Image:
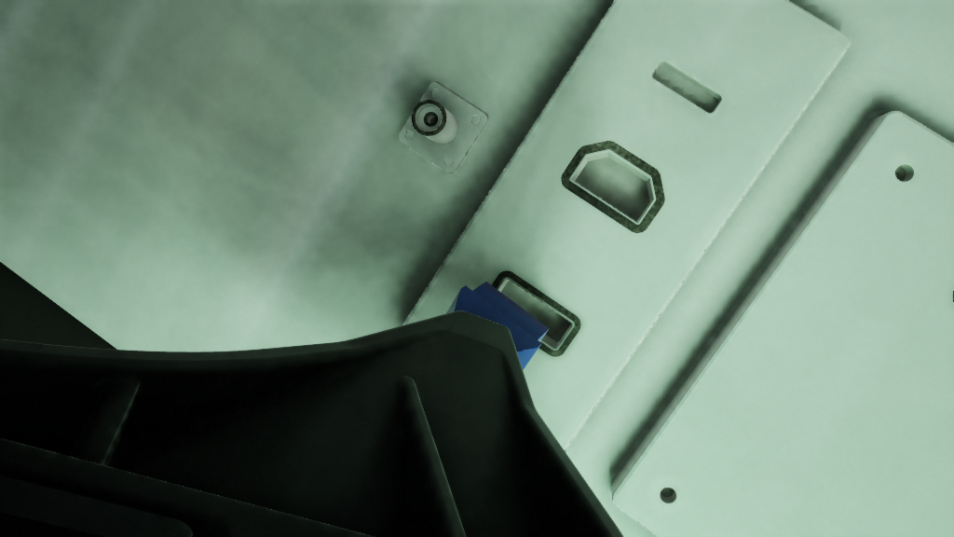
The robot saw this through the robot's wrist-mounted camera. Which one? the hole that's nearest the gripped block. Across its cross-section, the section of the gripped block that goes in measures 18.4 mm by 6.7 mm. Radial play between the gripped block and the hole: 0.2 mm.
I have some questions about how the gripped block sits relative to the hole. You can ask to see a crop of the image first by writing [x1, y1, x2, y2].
[460, 220, 640, 400]
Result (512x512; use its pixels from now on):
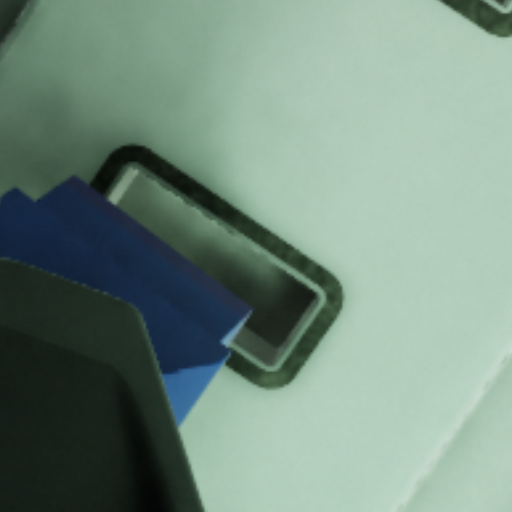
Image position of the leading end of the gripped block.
(143, 270)
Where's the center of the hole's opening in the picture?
(200, 266)
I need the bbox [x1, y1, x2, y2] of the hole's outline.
[84, 168, 317, 364]
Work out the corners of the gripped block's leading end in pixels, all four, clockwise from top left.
(72, 172), (254, 308), (214, 368), (37, 233)
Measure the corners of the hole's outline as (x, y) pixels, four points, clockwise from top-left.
(129, 168), (317, 296), (270, 364), (84, 237)
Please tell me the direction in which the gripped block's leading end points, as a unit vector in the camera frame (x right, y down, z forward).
[0.45, -0.29, 0.84]
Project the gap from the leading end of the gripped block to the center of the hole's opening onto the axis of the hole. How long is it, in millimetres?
Unclear from nearly end-on: probably 4 to 22 mm. A side view would settle it.
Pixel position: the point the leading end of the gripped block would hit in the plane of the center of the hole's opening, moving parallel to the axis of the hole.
(155, 260)
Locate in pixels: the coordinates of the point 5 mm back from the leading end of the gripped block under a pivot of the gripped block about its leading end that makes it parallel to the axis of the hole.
(135, 276)
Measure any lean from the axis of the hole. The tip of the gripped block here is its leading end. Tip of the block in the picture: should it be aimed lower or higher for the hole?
lower
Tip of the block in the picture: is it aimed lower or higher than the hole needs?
higher
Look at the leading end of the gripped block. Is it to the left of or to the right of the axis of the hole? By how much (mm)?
3.8 mm left
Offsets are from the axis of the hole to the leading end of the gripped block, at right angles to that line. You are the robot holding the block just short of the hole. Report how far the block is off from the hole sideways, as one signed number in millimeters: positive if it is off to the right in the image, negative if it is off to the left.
-3.8 mm
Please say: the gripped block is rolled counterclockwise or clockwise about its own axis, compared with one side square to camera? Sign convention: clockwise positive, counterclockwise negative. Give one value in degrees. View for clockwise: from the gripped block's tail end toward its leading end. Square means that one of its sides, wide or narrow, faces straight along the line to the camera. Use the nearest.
-15.6
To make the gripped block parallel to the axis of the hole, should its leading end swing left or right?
left
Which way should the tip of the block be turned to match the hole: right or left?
Left
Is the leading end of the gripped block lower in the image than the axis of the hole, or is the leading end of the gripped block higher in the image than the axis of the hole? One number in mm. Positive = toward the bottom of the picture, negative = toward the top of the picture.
-0.5
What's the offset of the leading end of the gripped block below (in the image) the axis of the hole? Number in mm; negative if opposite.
-0.5
